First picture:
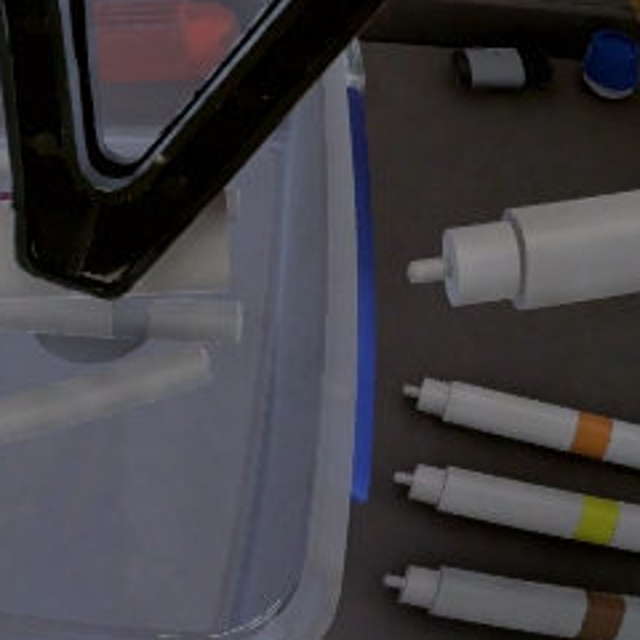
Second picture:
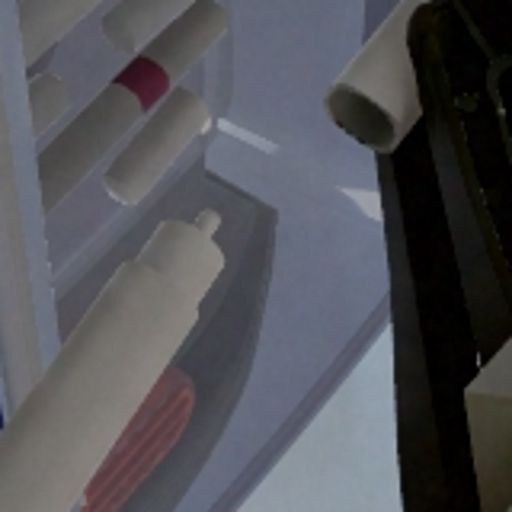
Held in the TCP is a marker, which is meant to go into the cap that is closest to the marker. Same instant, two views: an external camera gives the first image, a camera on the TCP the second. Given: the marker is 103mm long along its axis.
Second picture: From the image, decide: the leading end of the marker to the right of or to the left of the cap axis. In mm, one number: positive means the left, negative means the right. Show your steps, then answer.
Leading end at (214, 212), cap at (361, 118)
Gap along the axis ≈ 25.2 mm
Pushed straight in, it lands at (314, 92)
Its miss has a component of 53.4 px to the left
Scale that way ≈ 6.99 px/mm
Offset = 53.4 / 6.99 = 7.6 mm
Answer: 7.6
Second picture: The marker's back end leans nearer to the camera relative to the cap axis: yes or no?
Yes
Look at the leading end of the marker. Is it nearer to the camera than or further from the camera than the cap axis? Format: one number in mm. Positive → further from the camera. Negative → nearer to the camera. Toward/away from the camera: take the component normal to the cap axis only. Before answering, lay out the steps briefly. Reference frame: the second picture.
The second picture: leading end at (214, 212), cap at (361, 118)
The first picture: leading end at (407, 273), cap at (227, 237)
Let g be the gap along the axis, d the offset away from the second picture's camera, and s the offset to the right in the second picture
s ≈ -7.6 mm
In the second picture it looks 23.2 mm out along the axis: 0.87 g + 0.49 d + 0.01 s = 23.2
In the first picture it looks 25.1 mm out along the axis: 1.0 g - 0.03 d + 0.01 s = 25.1
Solving: g = 25.3 mm, d = 2.7 mm
Answer: 2.7
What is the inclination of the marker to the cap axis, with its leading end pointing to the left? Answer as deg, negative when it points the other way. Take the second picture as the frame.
4
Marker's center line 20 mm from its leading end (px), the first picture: (541, 255)
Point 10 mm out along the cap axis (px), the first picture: (302, 232)
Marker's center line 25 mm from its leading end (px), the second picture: (120, 347)
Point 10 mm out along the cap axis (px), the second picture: (323, 166)
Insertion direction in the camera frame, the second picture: [0.65, -0.64, 0.42]
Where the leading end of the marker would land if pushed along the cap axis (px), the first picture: (228, 285)
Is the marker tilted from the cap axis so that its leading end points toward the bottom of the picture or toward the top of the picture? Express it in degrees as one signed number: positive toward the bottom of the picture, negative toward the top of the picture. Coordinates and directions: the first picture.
2
